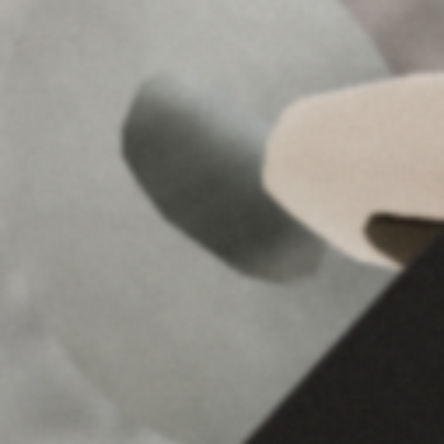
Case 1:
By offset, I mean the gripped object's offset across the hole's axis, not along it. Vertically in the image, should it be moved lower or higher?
Higher
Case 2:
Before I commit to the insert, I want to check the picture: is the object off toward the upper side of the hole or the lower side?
It's off toward the lower side in the picture.
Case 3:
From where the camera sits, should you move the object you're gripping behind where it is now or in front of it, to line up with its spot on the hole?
Behind
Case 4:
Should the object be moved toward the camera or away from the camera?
away from the camera
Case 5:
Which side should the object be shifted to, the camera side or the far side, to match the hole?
The far side, 2.2 mm.
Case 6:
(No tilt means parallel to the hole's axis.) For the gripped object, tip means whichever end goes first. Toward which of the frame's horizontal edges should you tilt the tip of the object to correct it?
Toward the bottom edge
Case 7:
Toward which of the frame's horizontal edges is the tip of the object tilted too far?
Toward the top edge
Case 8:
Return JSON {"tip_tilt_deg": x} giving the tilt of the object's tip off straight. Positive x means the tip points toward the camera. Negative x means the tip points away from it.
{"tip_tilt_deg": -5}
